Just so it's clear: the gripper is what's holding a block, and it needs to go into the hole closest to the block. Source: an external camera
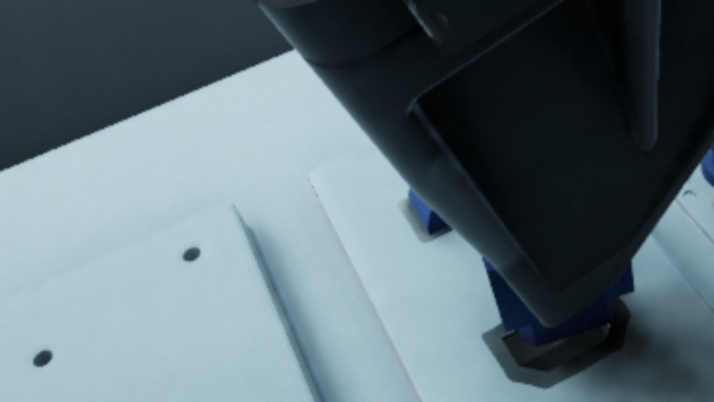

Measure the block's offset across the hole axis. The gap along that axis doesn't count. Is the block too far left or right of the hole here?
right
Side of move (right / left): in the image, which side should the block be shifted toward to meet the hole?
Left
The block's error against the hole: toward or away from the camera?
Away
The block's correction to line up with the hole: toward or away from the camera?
Toward
